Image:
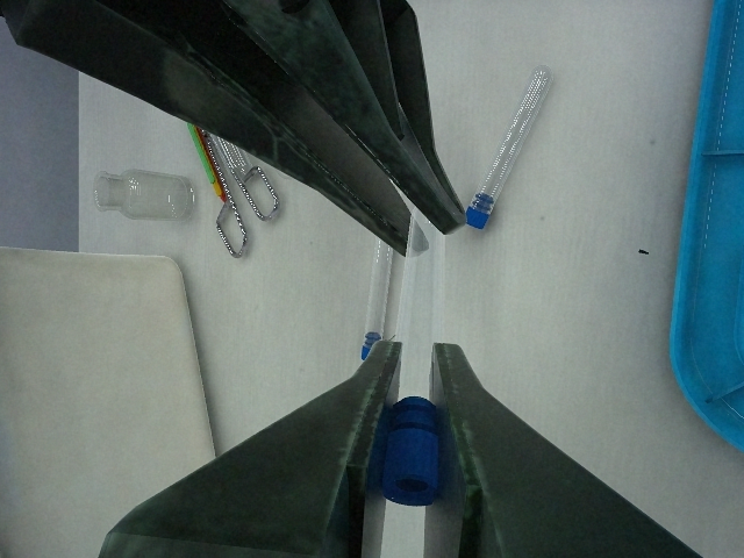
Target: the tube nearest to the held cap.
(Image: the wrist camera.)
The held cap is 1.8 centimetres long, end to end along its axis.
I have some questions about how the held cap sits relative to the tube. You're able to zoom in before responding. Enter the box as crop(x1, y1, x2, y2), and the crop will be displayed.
crop(330, 310, 540, 520)
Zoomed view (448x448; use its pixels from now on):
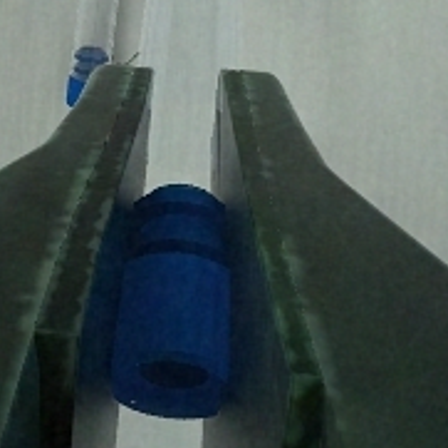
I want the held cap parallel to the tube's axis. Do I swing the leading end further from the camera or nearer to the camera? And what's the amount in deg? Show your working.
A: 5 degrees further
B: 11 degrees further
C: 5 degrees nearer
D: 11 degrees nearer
Leading end at (182, 207)
10 mm back along its center line: (177, 301)
If it were straight, that would be at (176, 296)
The difference has a component of 5.8 px further from the camera
At about 6.75 px/mm, that's 5.8 / 6.75 = 0.9 mm
Its tail end leans asin(0.9 / 10) = 5° that way, so its leading end points nearer to the camera
Answer: A
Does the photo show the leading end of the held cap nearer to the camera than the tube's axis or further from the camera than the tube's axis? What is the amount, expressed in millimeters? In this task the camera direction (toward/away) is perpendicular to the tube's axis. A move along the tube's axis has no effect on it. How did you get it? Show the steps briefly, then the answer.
Leading end at (182, 207), tube at (185, 134)
Gap along the axis ≈ 9.9 mm
Pushed straight in, it lands at (187, 132)
Its miss has a component of 2.7 px nearer to the camera
Scale that way ≈ 6.66 px/mm
Offset = 2.7 / 6.66 = 0.4 mm
Answer: 0.4 mm nearer
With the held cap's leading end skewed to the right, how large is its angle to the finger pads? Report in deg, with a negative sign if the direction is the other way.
0
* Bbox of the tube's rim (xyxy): [137, 99, 234, 168]
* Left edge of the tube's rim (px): (136, 130)
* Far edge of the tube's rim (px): (183, 168)
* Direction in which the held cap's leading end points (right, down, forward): [0.11, -0.65, 0.75]
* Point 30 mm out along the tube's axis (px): (167, 405)
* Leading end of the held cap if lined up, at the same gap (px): (180, 210)
